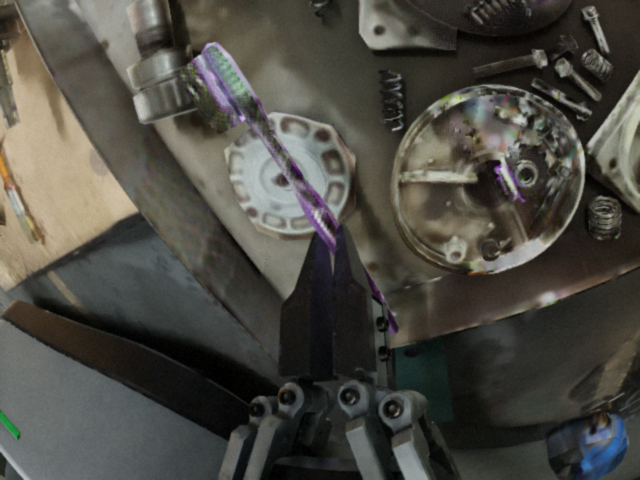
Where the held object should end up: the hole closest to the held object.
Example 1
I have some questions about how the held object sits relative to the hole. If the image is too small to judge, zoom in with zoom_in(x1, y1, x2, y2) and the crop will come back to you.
zoom_in(350, 280, 450, 380)
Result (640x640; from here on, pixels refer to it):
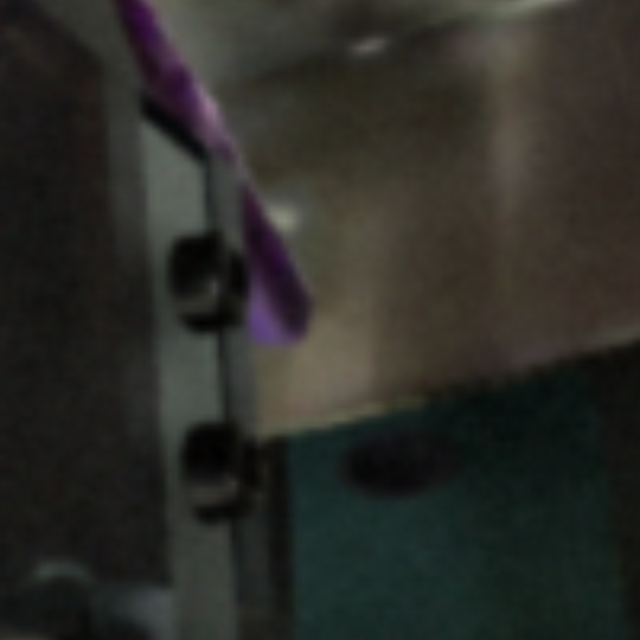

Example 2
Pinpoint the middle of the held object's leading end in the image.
(286, 338)

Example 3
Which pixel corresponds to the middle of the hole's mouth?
(399, 463)

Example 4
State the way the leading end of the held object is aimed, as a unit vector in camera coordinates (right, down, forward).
[0.47, 0.68, 0.56]

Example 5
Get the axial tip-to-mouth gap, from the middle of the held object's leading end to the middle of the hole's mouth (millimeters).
23.4 mm

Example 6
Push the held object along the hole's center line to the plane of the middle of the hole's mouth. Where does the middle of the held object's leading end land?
(335, 476)

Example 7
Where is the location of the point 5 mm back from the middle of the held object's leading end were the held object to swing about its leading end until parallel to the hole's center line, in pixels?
(274, 305)

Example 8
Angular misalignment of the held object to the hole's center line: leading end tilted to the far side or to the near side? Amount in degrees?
far side, 7°

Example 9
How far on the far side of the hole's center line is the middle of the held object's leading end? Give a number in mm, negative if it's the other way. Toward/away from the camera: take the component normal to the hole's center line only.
+1.1
